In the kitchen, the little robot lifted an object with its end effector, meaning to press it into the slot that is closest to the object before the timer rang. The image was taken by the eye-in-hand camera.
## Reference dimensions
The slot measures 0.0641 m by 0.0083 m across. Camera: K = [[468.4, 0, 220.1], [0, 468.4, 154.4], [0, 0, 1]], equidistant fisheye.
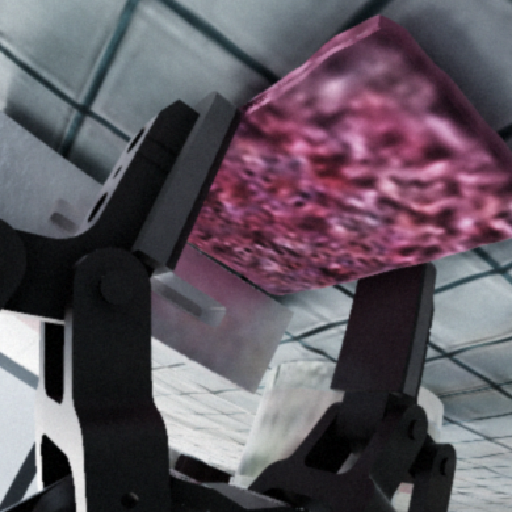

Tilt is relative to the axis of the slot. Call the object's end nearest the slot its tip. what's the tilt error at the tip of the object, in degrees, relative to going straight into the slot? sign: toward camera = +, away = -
+12.0°
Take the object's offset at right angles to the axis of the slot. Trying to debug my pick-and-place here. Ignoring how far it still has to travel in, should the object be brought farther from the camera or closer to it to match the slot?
Closer
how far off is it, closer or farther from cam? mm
farther, 21 mm
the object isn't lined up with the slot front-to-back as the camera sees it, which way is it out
back, away from the camera
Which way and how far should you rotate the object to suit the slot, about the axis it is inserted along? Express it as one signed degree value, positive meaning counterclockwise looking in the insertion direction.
-4.2°
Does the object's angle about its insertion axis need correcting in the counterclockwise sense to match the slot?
No.
